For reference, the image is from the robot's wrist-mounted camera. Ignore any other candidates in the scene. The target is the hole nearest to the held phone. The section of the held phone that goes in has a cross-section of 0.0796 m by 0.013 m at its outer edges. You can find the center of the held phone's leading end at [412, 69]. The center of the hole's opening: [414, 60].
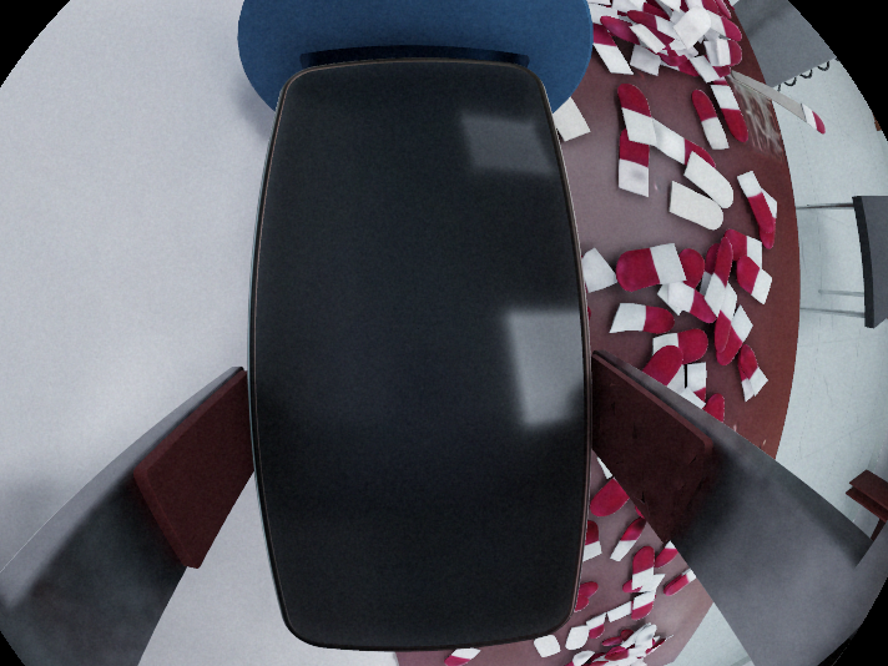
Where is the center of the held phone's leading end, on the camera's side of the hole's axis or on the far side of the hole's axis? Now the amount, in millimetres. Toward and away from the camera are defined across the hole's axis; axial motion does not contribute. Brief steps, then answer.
Leading end at [412, 69], hole at [414, 60]
Gap along the axis ≈ 15.7 mm
Pushed straight in, it lands at [413, 43]
Its miss has a component of 17.2 px towards the camera
Scale that way ≈ 2.04 px/mm
Offset = 17.2 / 2.04 = 8.4 mm
Final answer: 8.4 mm to the camera's side
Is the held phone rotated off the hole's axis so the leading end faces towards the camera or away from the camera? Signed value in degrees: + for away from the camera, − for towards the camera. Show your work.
If it were straight, the held phone would be seen about 39° from end-on
It's seen about 40° from end-on
Its back end leans 40 - 39 = 1° away from the camera, so its leading end points towards the camera
Final answer: -1
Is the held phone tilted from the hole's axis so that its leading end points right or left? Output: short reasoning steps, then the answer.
Leading end at [412, 69]
50 mm back along its center line: [414, 195]
If it were straight, that would be at [408, 194]
The difference has a component of 6.1 px right
At about 4.03 px/mm, that's 6.1 / 4.03 = 1.5 mm
Its back end leans asin(1.5 / 50) = 2° that way, so its leading end points left
Final answer: Left
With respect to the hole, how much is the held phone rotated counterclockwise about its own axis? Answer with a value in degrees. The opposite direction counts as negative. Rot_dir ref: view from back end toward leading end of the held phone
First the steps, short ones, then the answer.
Across its leading end, its midline runs from [304, 79] to [520, 75]
Matched to the hole, that would run from [304, 78] to [520, 75]
So it's rolled about 1° counterclockwise
Final answer: 1
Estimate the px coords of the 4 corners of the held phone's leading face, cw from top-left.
[299, 66], [524, 62], [516, 87], [308, 91]
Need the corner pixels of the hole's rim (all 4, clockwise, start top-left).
[297, 54], [531, 56], [521, 83], [307, 82]
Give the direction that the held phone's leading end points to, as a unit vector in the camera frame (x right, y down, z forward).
[-0.03, -1.00, 0.04]
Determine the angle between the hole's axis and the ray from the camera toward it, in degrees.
38
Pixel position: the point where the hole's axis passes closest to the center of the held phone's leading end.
[413, 86]
